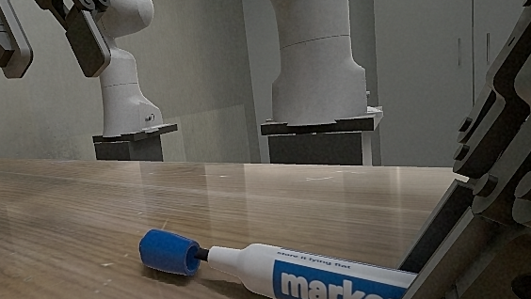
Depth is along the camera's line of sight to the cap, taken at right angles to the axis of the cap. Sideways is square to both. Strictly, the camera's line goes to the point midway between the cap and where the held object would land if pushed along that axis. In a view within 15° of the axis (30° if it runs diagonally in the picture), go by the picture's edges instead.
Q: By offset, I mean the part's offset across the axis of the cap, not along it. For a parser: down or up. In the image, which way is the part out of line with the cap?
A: up
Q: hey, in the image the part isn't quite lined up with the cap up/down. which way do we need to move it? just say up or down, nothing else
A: down
